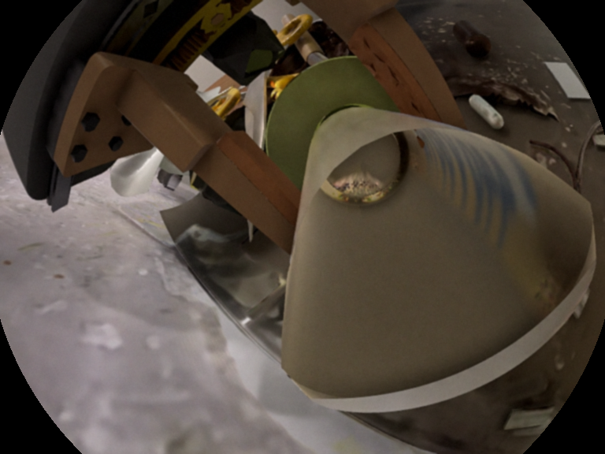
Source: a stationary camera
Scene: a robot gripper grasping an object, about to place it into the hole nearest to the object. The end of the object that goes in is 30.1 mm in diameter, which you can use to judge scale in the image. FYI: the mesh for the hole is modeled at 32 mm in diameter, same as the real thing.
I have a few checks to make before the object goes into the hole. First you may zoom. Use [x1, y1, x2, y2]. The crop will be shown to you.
[190, 60, 450, 320]
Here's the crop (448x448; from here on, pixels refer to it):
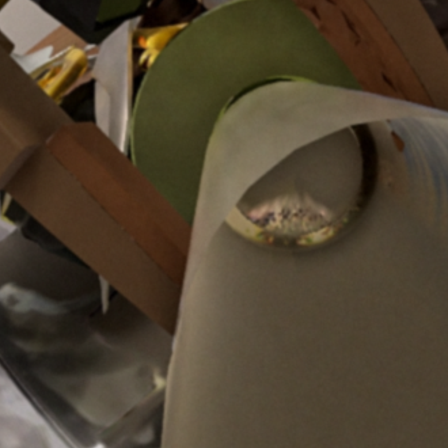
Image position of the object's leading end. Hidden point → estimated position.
(293,168)
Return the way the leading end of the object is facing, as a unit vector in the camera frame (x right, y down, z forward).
[0.09, -0.54, 0.84]
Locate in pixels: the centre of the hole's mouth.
(287,150)
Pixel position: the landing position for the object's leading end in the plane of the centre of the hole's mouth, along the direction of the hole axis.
(285,151)
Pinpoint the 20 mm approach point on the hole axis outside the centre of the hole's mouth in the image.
(298,172)
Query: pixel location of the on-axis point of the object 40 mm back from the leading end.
(369,307)
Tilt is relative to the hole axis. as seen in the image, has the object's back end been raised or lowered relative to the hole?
it's been lowered.
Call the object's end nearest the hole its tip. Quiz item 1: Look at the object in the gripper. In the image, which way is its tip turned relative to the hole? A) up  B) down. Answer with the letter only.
A
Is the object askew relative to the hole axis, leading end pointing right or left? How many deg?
Left, 3°
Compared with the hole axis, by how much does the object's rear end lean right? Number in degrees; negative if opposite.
3
